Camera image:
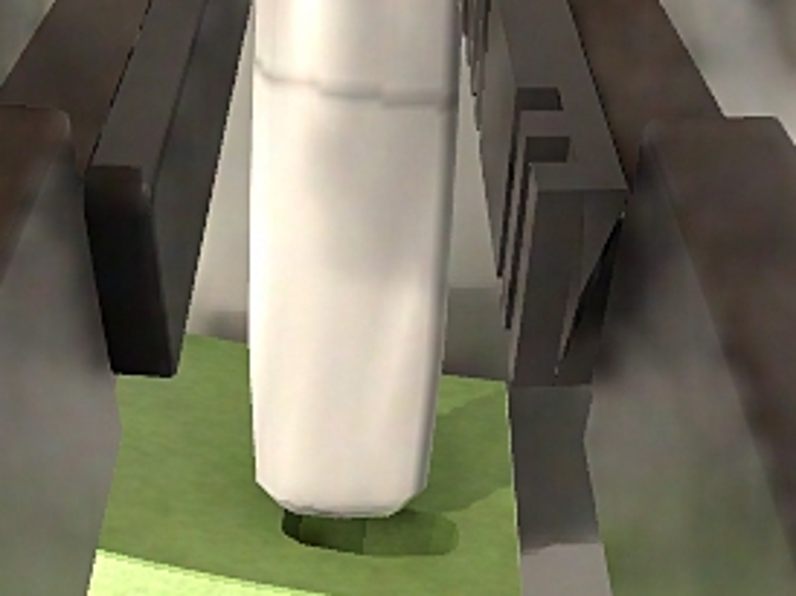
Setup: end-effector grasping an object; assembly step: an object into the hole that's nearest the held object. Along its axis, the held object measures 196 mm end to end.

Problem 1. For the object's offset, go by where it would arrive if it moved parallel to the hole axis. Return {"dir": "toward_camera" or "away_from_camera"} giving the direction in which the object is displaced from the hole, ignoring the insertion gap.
{"dir": "away_from_camera"}
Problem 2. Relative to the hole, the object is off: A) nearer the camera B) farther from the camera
B
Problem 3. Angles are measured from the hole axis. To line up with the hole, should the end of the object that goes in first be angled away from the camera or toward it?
toward
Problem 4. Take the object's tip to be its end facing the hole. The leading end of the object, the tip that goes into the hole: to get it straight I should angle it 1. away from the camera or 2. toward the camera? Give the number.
2
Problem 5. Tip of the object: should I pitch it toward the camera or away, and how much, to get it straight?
Toward, 12.7°
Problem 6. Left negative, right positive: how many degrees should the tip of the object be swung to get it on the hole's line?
-3.7°
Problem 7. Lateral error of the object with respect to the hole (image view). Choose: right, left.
Left
